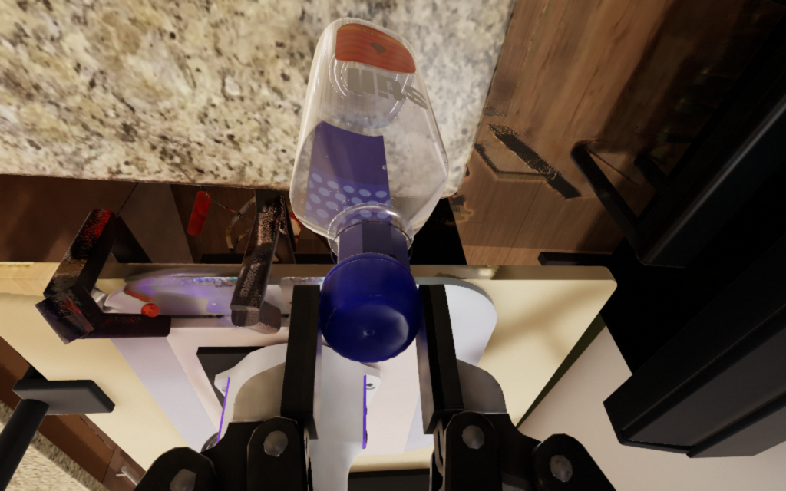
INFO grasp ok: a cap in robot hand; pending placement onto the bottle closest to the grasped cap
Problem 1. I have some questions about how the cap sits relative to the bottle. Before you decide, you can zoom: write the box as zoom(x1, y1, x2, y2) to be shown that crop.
zoom(260, 200, 450, 390)
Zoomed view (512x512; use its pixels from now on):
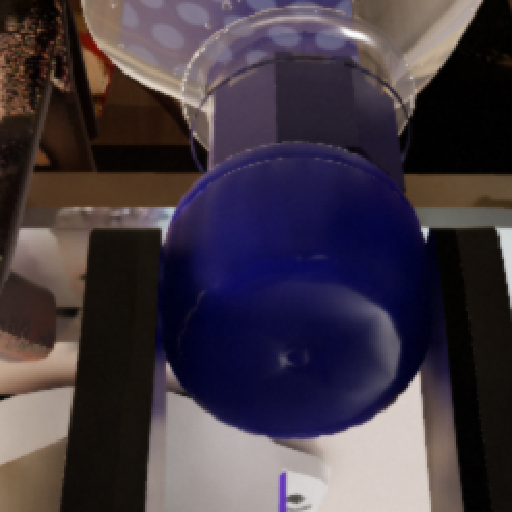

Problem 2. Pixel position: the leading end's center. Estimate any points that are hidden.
[293, 243]

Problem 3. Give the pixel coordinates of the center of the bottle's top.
[304, 210]

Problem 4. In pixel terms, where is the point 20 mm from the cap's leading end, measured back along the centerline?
[300, 354]

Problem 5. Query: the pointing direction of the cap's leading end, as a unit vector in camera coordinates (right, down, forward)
[-0.09, -0.51, 0.86]

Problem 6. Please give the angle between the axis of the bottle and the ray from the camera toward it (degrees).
49°

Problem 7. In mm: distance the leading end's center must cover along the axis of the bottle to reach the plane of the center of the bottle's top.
7 mm

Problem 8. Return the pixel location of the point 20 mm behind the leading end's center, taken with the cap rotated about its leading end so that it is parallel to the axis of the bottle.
[299, 384]

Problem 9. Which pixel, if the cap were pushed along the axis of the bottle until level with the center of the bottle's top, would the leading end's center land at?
[291, 200]

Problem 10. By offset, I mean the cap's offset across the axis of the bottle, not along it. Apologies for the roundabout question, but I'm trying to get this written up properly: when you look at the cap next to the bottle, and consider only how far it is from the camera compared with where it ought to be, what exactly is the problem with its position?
It's too close to the camera

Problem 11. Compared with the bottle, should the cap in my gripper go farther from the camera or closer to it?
It should go farther from the camera.

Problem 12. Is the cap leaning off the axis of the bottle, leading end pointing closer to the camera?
no
